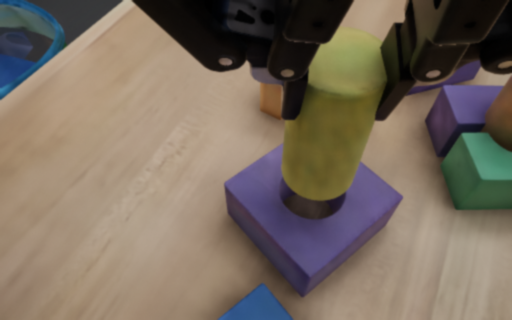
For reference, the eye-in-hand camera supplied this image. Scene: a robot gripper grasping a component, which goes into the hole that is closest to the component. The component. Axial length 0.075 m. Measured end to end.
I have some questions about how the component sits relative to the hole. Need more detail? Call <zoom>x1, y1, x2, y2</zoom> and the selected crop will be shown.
<zoom>120, 0, 420, 300</zoom>
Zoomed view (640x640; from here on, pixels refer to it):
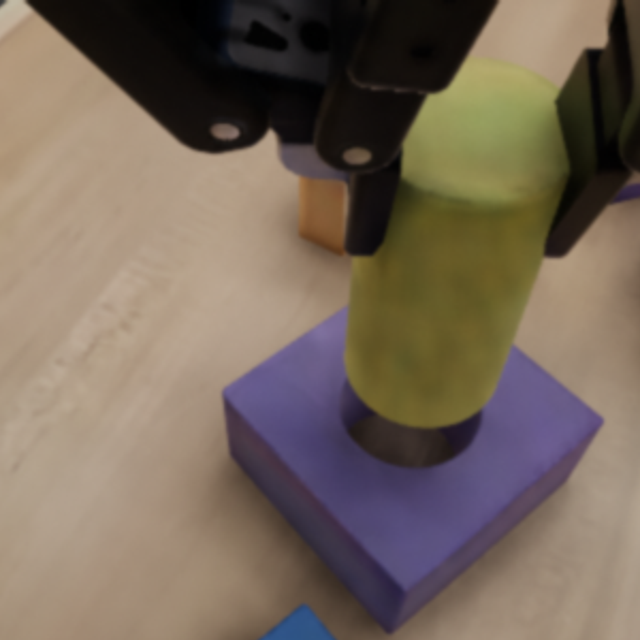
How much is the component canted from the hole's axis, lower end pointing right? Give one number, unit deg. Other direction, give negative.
0
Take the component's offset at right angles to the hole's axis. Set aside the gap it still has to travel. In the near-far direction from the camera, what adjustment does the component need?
Move it farther from the camera.
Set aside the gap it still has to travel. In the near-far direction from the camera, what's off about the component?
It's too near the camera.
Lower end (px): (421, 361)
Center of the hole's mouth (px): (410, 404)
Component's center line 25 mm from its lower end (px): (435, 300)
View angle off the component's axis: 34 degrees
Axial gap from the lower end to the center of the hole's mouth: 27.0 mm
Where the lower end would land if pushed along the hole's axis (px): (408, 416)
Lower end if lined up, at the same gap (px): (422, 348)
